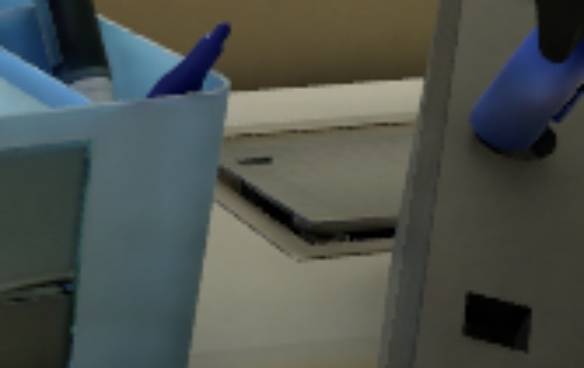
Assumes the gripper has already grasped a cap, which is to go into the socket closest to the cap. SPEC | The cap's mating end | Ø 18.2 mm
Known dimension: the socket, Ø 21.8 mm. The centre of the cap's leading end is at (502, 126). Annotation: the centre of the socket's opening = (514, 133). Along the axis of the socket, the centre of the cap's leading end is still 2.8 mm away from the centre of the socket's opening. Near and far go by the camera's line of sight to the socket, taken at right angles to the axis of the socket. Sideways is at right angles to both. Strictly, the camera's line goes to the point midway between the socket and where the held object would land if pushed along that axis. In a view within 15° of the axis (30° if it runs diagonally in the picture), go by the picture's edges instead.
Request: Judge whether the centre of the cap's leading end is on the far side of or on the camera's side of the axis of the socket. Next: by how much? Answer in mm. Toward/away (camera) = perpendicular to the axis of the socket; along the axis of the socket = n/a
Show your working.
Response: Leading end at (502, 126), socket at (514, 133)
Gap along the axis ≈ 2.8 mm
Pushed straight in, it lands at (498, 133)
Its miss has a component of 6.1 px towards the camera
Scale that way ≈ 2.37 px/mm
Offset = 6.1 / 2.37 = 2.6 mm
Answer: 2.6 mm to the camera's side

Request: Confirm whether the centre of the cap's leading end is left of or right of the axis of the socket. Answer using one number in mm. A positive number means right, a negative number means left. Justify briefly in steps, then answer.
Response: Leading end at (502, 126), socket at (514, 133)
Gap along the axis ≈ 2.8 mm
Pushed straight in, it lands at (498, 133)
Its miss has a component of 14.4 px left
Scale that way ≈ 3.95 px/mm
Offset = 14.4 / 3.95 = 3.6 mm
Answer: -3.6

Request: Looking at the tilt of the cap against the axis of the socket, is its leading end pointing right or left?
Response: Left

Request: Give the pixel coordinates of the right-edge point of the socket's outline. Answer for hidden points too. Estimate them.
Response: (555, 148)

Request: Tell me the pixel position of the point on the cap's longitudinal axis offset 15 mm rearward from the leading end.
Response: (529, 92)

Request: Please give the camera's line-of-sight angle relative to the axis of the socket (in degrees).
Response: 51
